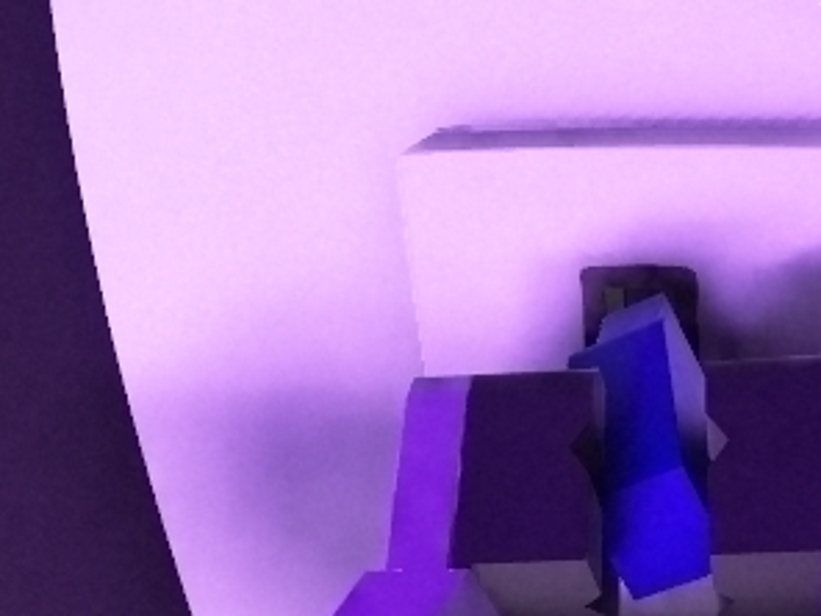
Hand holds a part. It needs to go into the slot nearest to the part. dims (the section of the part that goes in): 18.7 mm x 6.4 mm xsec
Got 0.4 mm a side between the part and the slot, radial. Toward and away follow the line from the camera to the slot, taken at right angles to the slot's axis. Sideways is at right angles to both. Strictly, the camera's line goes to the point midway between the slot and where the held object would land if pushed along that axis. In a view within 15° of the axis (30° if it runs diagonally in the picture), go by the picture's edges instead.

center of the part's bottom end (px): (673, 385)
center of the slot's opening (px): (643, 376)
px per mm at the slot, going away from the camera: 8.6
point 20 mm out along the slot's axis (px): (597, 471)
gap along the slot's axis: 4.2 mm
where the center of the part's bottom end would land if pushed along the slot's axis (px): (681, 368)

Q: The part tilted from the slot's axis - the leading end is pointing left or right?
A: left

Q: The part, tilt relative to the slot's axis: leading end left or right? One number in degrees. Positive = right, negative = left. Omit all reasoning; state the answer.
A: -7

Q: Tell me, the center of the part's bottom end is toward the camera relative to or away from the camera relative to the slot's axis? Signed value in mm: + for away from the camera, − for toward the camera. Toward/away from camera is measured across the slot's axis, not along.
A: -2.6

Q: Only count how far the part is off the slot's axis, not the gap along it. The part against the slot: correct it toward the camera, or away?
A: away

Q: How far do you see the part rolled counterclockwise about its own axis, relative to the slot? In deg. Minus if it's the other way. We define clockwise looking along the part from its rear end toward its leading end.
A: 22

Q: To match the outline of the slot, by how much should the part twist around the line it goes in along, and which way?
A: Clockwise, 22°.

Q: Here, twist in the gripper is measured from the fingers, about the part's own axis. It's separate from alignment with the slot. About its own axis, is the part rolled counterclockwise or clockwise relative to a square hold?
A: counterclockwise
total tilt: 7°
